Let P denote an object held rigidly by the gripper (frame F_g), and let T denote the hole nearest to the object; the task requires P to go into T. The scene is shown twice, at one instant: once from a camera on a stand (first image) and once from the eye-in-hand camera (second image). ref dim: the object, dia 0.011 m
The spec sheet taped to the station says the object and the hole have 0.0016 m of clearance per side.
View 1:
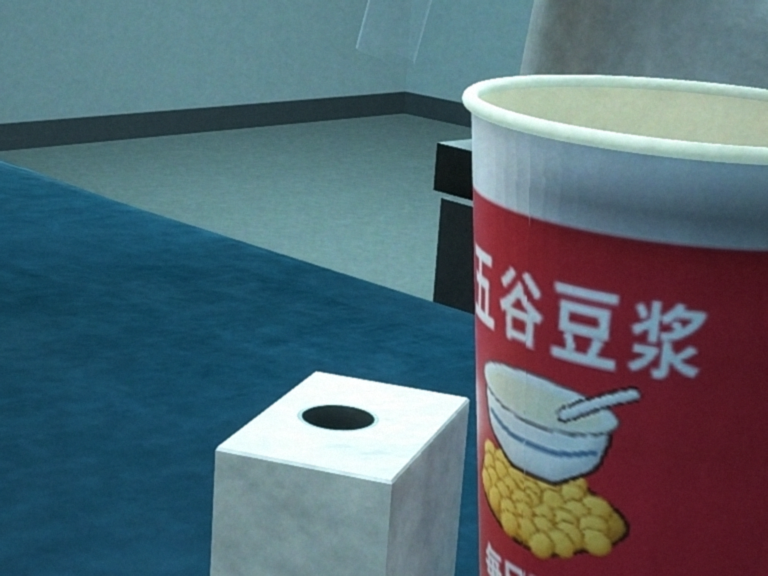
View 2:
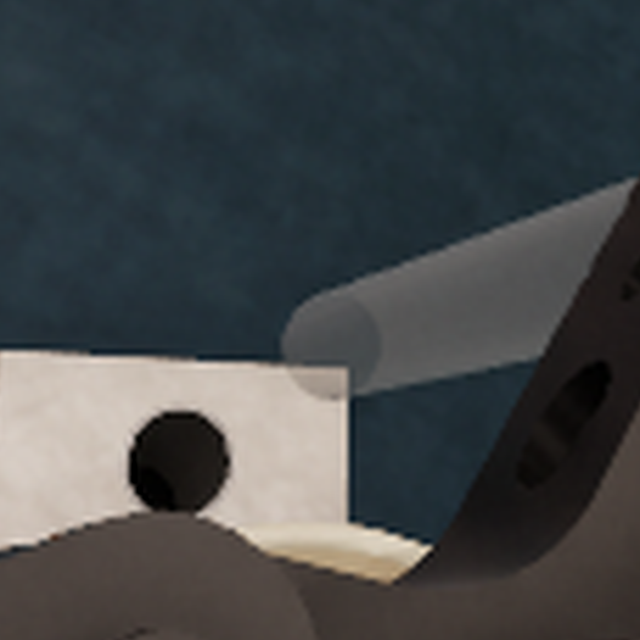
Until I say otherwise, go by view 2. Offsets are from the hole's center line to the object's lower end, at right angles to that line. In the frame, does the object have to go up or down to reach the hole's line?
It has to go up in the frame.
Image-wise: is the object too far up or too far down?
Too far down
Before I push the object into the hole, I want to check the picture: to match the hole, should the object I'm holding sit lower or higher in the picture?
higher
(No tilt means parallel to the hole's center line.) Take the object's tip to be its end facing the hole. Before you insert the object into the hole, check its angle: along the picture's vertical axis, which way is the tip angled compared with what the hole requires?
Up
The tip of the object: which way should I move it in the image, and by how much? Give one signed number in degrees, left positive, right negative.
-2°
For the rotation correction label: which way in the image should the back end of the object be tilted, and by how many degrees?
Left, 2°
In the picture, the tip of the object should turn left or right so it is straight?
right
